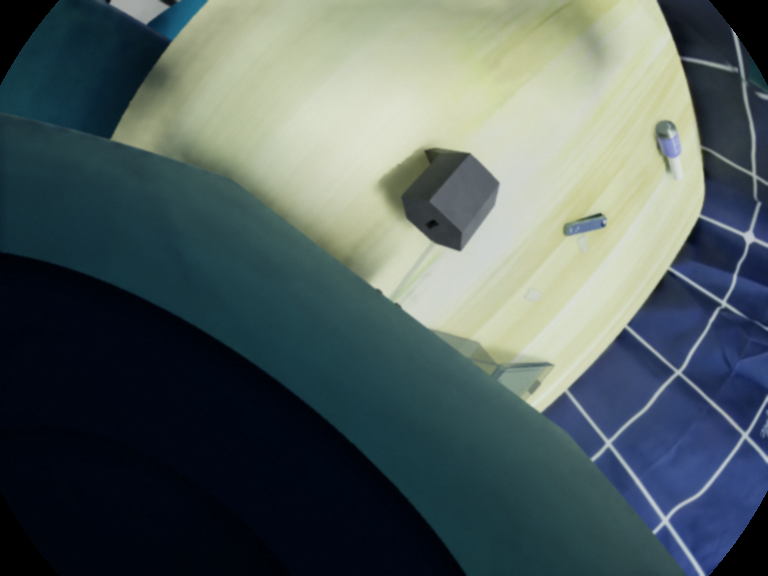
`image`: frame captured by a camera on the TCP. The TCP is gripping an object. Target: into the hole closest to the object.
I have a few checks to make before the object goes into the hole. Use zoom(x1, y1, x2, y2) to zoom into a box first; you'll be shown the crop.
zoom(340, 210, 470, 340)
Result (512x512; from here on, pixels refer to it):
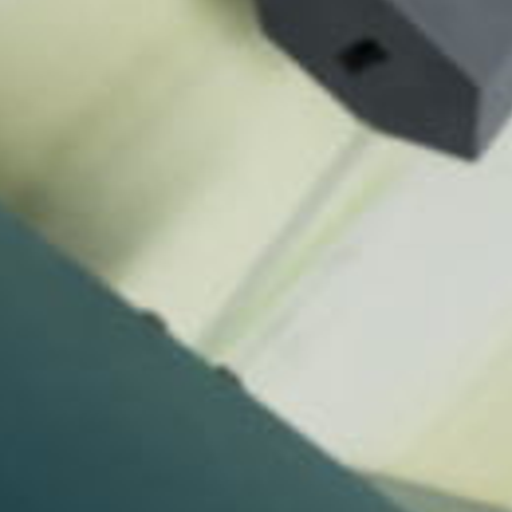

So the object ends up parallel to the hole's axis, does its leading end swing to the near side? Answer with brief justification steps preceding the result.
If it were straight, the object would be seen about 70° from end-on
It's seen about 78° from end-on
Its tail end leans 78 - 70 = 8° to the far side, so its leading end points to the near side
So: No

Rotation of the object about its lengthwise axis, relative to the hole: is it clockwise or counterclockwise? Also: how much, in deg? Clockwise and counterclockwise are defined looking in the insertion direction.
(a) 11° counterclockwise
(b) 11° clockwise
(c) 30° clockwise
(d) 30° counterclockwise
a
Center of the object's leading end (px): (365, 131)
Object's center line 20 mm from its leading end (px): (276, 249)
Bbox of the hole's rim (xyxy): [332, 36, 390, 75]
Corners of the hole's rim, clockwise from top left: (332, 56), (368, 36), (390, 57), (353, 75)
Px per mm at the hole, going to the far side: 2.8
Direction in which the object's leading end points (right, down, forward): [0.61, -0.79, 0.00]
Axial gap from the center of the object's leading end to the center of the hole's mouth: 8.1 mm
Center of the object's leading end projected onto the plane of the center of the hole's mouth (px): (399, 88)
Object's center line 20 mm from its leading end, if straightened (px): (275, 244)
